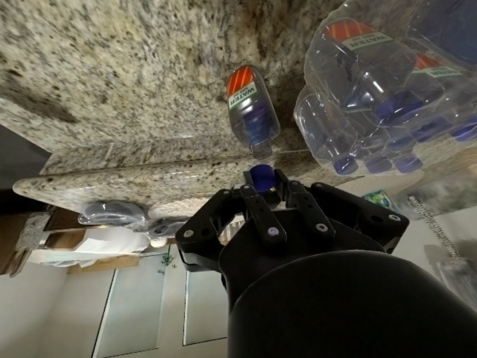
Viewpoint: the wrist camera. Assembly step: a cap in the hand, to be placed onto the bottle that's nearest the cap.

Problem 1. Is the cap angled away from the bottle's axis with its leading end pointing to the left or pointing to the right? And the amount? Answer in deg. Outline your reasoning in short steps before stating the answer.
Leading end at (260, 173)
10 mm back along its center line: (261, 179)
If it were straight, that would be at (262, 180)
The difference has a component of 0.0 px to the left
At about 0.87 px/mm, that's 0.0 / 0.87 = 0.0 mm
Its back end leans asin(0.0 / 10) = 0° that way
=> 0 deg
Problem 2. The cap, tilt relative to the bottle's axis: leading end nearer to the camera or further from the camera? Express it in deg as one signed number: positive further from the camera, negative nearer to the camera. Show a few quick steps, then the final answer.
If it were straight, the cap would be seen about 60° from end-on
It's seen about 50° from end-on
Its back end leans 60 - 50 = 10° nearer to the camera, so its leading end points further from the camera
=> 10
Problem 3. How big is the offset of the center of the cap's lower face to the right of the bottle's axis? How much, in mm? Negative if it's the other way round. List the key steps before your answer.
Leading end at (260, 173), bottle at (262, 153)
Gap along the axis ≈ 26.7 mm
Pushed straight on, it lands at (256, 155)
Its miss has a component of 6.4 px to the left
Scale that way ≈ 0.79 px/mm
Offset = 6.4 / 0.79 = 8.1 mm
=> -8.1
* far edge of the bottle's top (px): (263, 159)
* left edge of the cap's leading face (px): (248, 176)
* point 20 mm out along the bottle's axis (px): (266, 166)
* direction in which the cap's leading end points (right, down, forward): [-0.07, -0.77, 0.63]
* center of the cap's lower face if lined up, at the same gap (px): (267, 171)
